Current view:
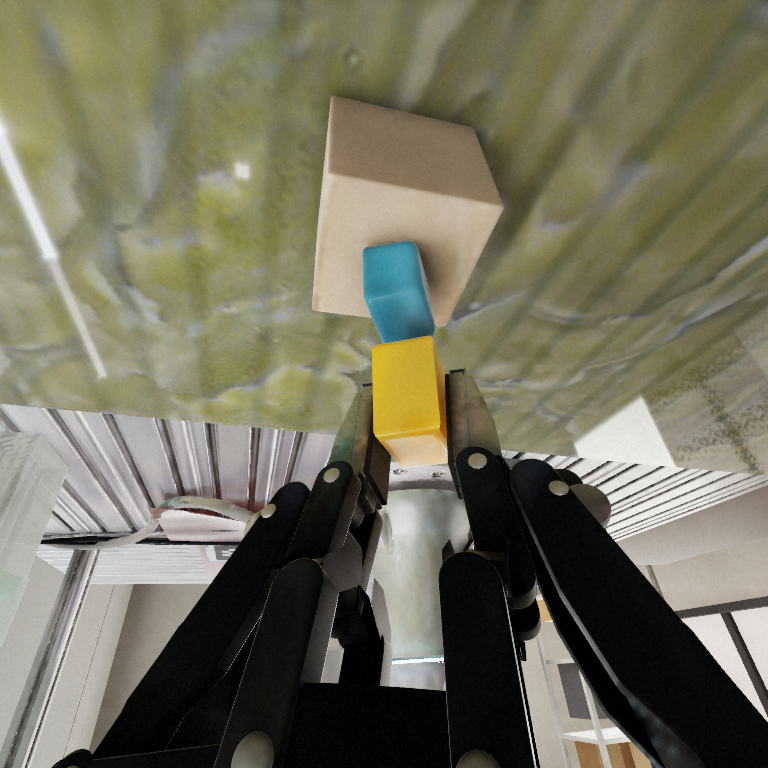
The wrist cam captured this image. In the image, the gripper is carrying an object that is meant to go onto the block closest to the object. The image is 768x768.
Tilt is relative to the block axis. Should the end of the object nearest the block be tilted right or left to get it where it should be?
left
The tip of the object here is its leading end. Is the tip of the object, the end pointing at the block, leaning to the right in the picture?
Yes
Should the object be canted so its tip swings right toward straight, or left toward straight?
Left
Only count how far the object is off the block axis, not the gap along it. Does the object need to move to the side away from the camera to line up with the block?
No
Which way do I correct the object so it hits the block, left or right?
left
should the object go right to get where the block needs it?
no
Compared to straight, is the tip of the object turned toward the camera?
Yes
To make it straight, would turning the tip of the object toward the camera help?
No
